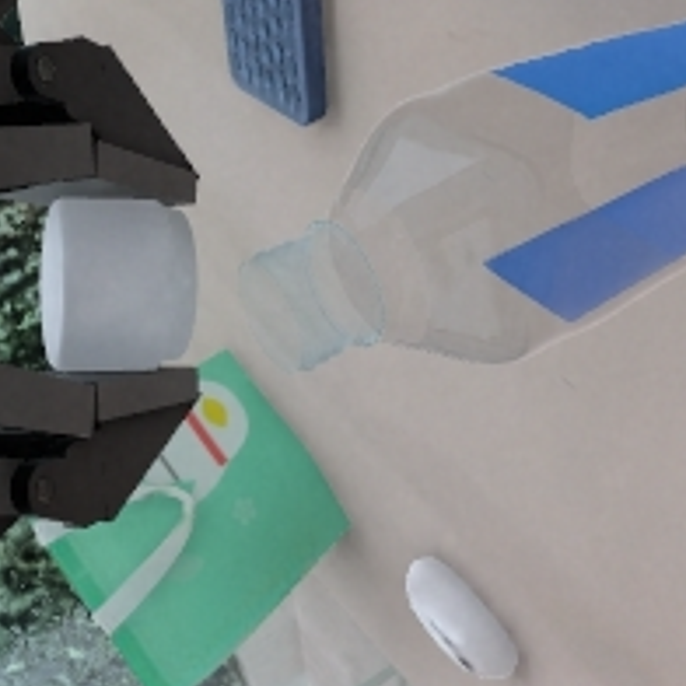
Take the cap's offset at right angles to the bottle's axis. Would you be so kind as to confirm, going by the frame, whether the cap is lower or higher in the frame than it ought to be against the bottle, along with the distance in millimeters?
Higher, 14 mm
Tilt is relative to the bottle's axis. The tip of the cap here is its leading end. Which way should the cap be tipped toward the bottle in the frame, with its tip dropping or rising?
rising
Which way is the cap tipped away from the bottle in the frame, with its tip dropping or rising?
dropping
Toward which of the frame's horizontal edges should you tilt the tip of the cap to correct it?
Toward the top edge
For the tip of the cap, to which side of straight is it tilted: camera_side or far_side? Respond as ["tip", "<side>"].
["tip", "far_side"]
